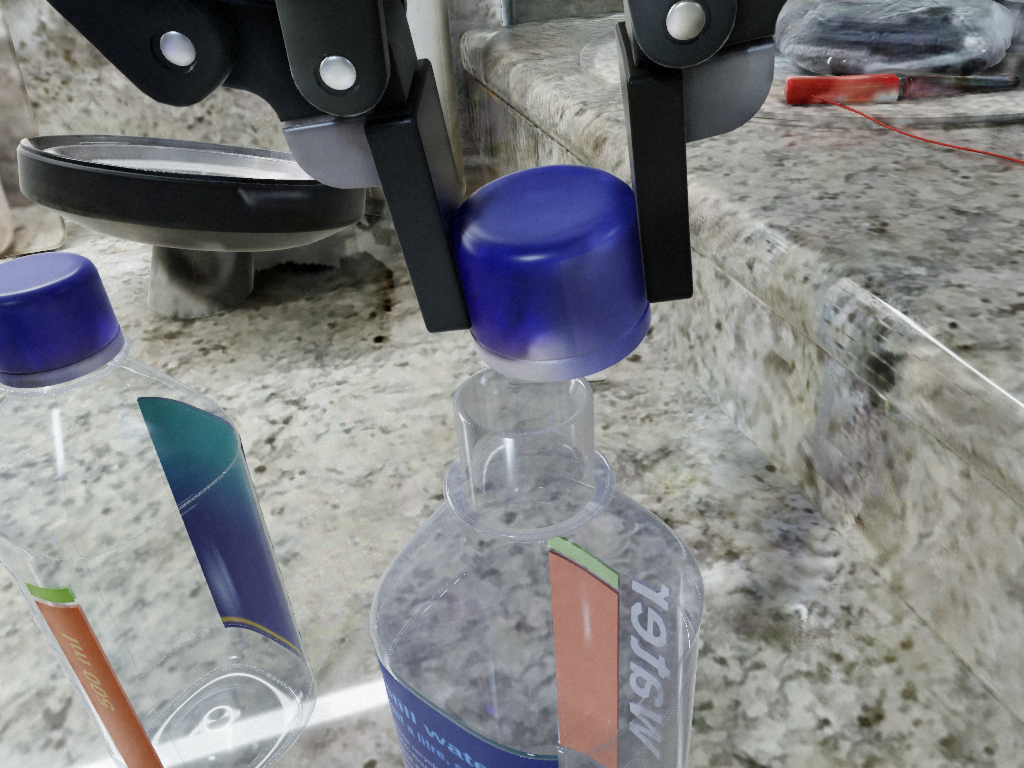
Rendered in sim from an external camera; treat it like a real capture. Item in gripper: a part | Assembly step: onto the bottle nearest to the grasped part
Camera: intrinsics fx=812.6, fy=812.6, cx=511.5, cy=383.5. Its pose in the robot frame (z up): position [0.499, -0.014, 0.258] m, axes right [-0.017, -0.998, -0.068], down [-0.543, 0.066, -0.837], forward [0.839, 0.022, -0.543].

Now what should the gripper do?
Swing the part's tail end 6.3 deg right and 7.8 deg farther from the camera, pivoting on its lower end. Shift the part 7.3 mm left and 1.9 mm closer to the camera. Then guide it straight on.
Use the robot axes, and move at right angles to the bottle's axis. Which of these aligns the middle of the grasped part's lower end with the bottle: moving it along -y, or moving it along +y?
+y
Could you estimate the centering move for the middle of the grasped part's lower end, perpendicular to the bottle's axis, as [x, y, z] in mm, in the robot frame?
[-1.8, 7.4, 0.0]
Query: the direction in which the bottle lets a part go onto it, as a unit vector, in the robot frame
[0.00, 0.00, -1.00]
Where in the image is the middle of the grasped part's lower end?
[560, 323]
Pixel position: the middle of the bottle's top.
[522, 396]
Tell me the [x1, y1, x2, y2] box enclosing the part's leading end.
[473, 272, 650, 383]
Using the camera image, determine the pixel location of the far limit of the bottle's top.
[522, 359]
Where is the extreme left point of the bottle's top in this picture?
[452, 400]
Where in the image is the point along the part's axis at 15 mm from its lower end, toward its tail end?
[547, 249]
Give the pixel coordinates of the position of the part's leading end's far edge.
[554, 274]
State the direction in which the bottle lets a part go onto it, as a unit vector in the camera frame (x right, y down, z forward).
[0.07, 0.84, 0.54]
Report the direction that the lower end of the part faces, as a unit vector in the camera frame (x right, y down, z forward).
[0.18, 0.74, 0.64]
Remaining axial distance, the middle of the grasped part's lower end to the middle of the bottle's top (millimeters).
13.4 mm
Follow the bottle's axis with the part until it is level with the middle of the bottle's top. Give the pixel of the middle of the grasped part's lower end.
[563, 388]
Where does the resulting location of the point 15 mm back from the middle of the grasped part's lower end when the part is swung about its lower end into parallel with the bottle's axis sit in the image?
[557, 242]
